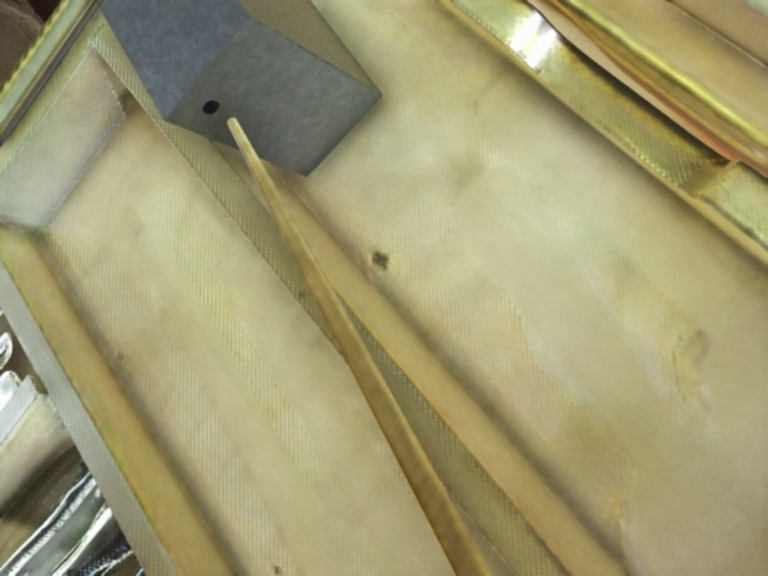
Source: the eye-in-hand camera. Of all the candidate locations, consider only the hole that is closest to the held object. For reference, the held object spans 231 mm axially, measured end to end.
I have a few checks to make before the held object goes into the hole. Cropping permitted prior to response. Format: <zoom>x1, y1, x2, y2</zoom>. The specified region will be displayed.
<zoom>160, 50, 300, 190</zoom>
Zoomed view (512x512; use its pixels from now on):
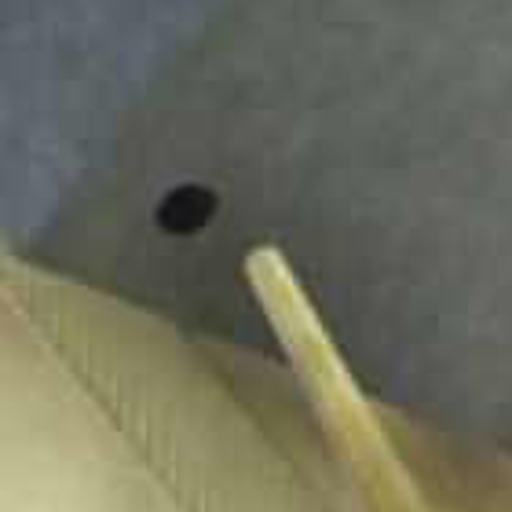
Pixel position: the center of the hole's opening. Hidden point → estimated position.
[186, 209]
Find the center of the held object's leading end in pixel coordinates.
[262, 260]
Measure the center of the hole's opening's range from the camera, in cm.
26.5 cm
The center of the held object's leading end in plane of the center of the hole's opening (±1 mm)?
no
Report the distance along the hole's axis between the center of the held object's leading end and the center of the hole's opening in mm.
10.1 mm
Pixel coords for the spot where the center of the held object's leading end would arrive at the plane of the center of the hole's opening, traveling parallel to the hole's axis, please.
[212, 180]
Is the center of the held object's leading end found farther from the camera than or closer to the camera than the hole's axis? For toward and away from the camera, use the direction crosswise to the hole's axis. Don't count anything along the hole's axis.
closer
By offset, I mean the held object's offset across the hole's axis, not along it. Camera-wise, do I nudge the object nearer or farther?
farther
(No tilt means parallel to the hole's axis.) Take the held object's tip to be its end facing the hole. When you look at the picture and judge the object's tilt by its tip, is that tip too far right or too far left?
The tip is too far right.
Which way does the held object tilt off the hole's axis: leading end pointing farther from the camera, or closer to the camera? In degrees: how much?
0 deg
